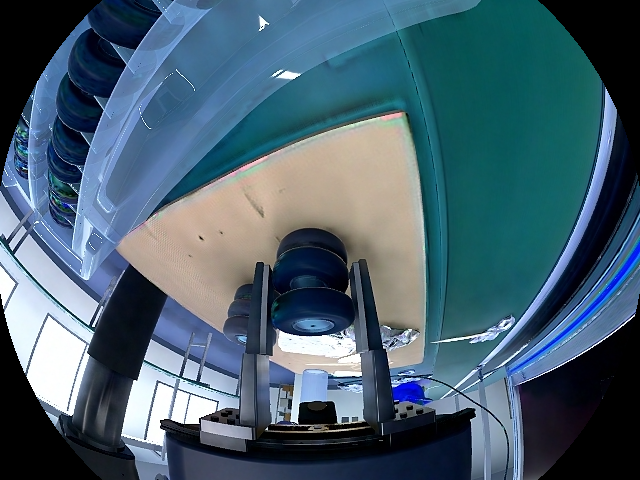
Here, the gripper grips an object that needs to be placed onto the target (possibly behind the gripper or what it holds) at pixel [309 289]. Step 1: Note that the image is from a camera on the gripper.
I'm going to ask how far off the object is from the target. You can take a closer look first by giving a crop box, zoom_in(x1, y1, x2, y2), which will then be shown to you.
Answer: zoom_in(230, 220, 360, 350)
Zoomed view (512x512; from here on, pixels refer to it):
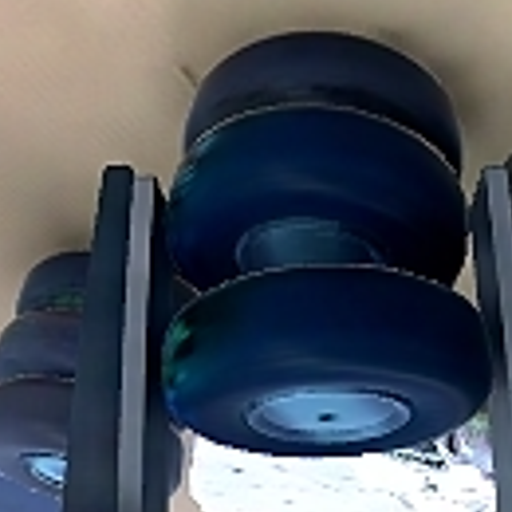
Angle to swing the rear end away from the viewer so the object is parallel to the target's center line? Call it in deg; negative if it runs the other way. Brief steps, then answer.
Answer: If it were straight, the object would be seen about 61° from end-on
It's seen about 66° from end-on
Its rear end leans 66 - 61 = 5° away from the viewer, so its leading end points toward the viewer
So: -5
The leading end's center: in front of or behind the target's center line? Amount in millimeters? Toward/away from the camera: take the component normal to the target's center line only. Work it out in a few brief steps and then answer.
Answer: Leading end at (325, 325), target at (311, 274)
Gap along the axis ≈ 7.2 mm
Pushed straight on, it lands at (328, 281)
Its miss has a component of 5.4 px away from the viewer
Scale that way ≈ 3.7 px/mm
Offset = 5.4 / 3.7 = 1.5 mm
So: Behind, 1.5 mm
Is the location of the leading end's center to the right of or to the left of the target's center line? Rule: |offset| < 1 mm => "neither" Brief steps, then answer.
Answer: Leading end at (325, 325), target at (311, 274)
Gap along the axis ≈ 7.2 mm
Pushed straight on, it lands at (328, 281)
Its miss has a component of 17.7 px to the right
Scale that way ≈ 7.07 px/mm
Offset = 17.7 / 7.07 = 2.5 mm
So: Right
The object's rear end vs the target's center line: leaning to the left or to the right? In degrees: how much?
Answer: Right, 7°
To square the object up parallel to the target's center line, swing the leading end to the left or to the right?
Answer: Right
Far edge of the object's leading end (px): (317, 378)
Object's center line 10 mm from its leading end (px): (327, 393)
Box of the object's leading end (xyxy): [176, 255, 472, 377]
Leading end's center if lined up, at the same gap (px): (307, 318)
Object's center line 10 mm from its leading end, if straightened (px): (319, 390)
